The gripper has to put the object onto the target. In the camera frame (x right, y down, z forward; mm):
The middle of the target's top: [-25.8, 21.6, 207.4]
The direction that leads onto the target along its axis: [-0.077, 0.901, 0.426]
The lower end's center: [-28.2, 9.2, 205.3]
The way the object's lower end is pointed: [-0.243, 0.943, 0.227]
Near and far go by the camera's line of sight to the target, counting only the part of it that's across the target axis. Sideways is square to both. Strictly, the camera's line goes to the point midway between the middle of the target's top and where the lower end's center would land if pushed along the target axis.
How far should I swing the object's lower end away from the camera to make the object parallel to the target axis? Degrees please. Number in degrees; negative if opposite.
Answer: 11
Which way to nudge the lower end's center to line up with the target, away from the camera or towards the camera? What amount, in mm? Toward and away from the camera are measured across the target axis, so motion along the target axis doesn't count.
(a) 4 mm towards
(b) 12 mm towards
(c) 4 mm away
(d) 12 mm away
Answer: a
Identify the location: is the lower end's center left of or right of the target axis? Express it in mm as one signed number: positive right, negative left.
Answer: -3
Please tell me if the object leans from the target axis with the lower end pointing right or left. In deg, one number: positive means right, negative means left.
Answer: -11
